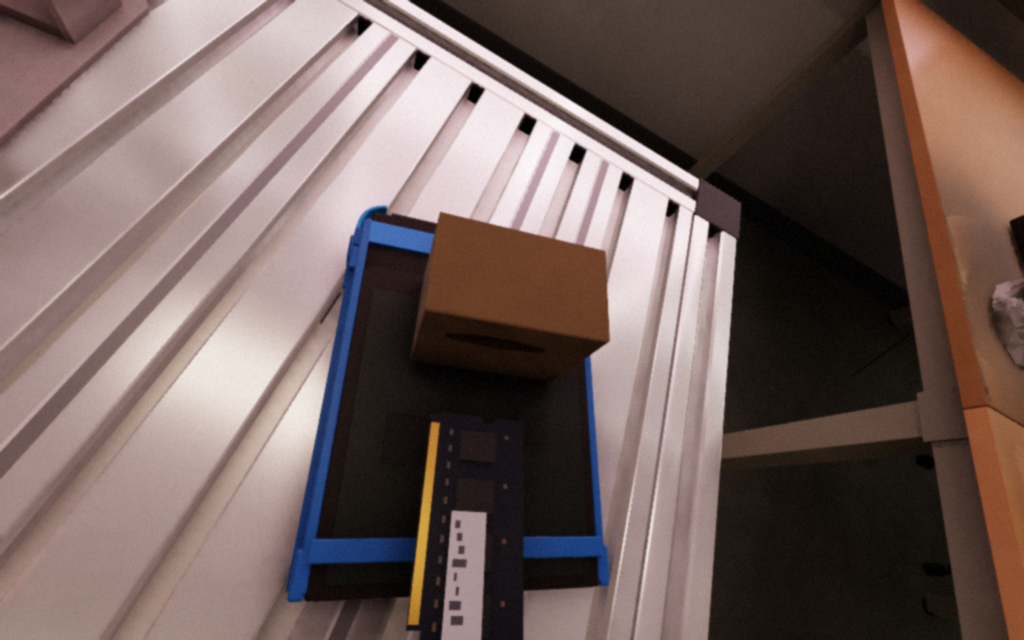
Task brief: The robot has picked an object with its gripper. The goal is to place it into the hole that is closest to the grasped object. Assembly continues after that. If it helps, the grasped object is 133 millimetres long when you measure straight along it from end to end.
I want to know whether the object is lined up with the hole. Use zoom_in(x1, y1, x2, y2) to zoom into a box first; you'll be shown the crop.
zoom_in(320, 210, 750, 640)
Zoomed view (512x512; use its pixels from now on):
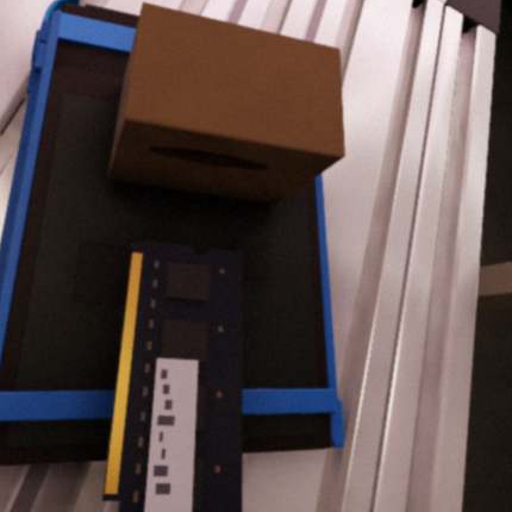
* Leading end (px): (188, 246)
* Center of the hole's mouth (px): (210, 158)
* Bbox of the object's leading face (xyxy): [132, 239, 242, 253]
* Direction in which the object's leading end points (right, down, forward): [0.02, -0.85, 0.52]
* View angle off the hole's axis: 68°
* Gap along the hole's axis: 25.2 mm
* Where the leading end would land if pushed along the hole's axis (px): (196, 159)
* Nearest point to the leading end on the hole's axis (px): (204, 246)
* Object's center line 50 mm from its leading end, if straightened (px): (169, 467)
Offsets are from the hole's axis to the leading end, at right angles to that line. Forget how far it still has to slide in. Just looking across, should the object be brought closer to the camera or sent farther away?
closer
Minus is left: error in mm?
-4.1 mm
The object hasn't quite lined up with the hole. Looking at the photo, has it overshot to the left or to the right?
It has overshot to the left.
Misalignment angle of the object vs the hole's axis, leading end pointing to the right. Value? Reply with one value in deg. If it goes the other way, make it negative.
-2
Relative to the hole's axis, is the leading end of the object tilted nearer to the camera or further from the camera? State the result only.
Further
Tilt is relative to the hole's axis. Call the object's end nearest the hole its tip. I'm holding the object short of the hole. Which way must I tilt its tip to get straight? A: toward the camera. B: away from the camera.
A
